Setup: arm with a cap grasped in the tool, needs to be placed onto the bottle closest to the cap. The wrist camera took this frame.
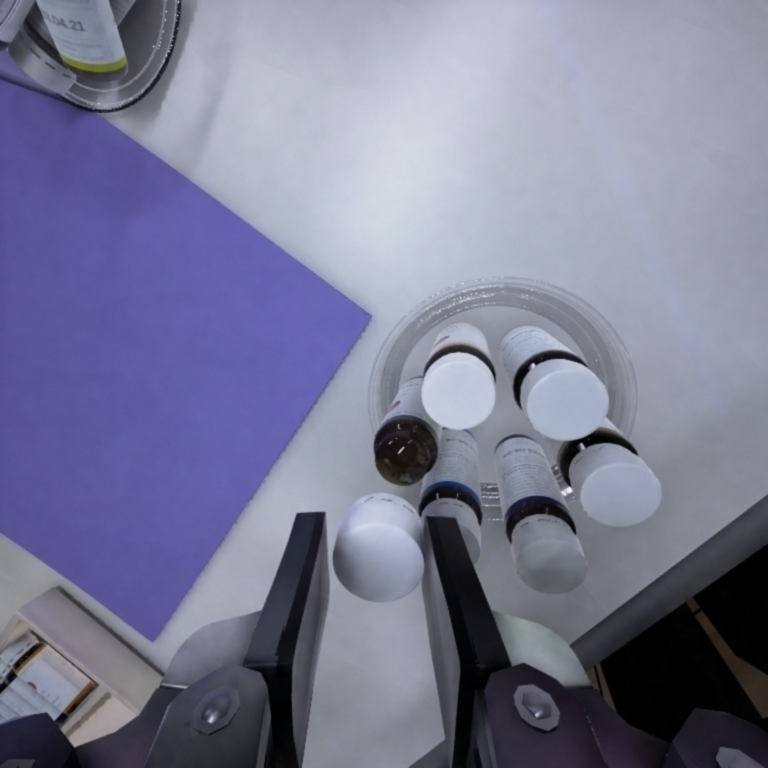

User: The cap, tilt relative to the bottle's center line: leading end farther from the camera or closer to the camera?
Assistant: Farther

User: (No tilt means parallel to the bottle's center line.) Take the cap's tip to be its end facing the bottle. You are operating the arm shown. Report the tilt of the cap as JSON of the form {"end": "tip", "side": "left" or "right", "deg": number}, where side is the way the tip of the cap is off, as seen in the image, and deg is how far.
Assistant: {"end": "tip", "side": "left", "deg": 7}

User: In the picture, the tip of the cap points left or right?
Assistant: left

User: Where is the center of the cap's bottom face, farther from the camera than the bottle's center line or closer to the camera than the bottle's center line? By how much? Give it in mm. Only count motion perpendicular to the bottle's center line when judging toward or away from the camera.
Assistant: Farther, 1.8 mm

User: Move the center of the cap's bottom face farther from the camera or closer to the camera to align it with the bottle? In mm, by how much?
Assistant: Closer, 1.8 mm

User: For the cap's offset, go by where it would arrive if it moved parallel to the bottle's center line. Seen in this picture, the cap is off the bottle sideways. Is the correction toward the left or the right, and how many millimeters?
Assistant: Toward the left, 0.7 mm

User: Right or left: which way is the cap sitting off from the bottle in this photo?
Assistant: right
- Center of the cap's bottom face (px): (382, 527)
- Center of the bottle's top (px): (400, 462)
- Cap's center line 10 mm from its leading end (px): (379, 554)
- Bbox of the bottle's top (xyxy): [374, 438, 427, 486]
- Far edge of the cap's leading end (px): (372, 559)
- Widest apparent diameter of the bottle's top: 54 px
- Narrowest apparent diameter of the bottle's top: 47 px
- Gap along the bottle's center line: 31.4 mm
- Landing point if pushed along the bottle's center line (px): (401, 467)
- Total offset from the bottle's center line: 1.9 mm
